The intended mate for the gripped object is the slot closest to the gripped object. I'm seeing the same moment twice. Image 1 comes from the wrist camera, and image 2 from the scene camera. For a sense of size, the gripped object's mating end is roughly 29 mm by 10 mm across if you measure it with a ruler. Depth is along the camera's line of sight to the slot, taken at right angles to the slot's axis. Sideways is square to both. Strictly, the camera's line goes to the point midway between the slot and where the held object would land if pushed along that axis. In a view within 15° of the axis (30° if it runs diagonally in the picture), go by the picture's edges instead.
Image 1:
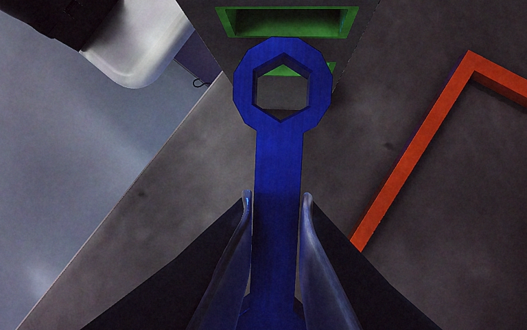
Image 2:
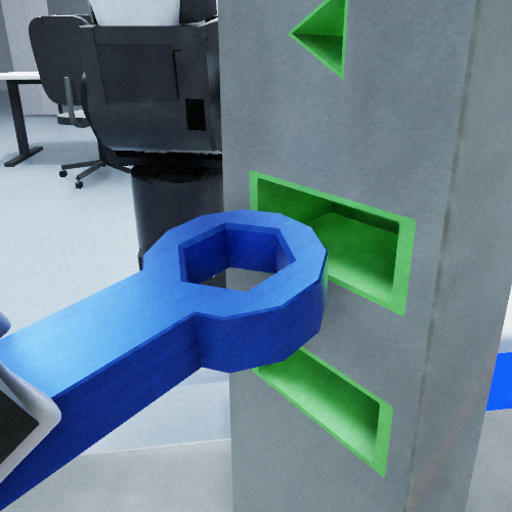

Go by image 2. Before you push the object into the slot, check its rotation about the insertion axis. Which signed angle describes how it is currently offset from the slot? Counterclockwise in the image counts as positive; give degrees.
-3°

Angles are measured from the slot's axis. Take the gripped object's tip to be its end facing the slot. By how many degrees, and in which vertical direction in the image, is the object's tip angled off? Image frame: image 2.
5° up

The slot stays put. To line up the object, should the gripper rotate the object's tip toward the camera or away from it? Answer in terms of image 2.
Rotate the tip 4° away from the camera.

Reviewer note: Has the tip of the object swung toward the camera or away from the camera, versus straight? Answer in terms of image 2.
The tip has swung 4° toward the camera.

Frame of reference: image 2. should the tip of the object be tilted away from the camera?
yes
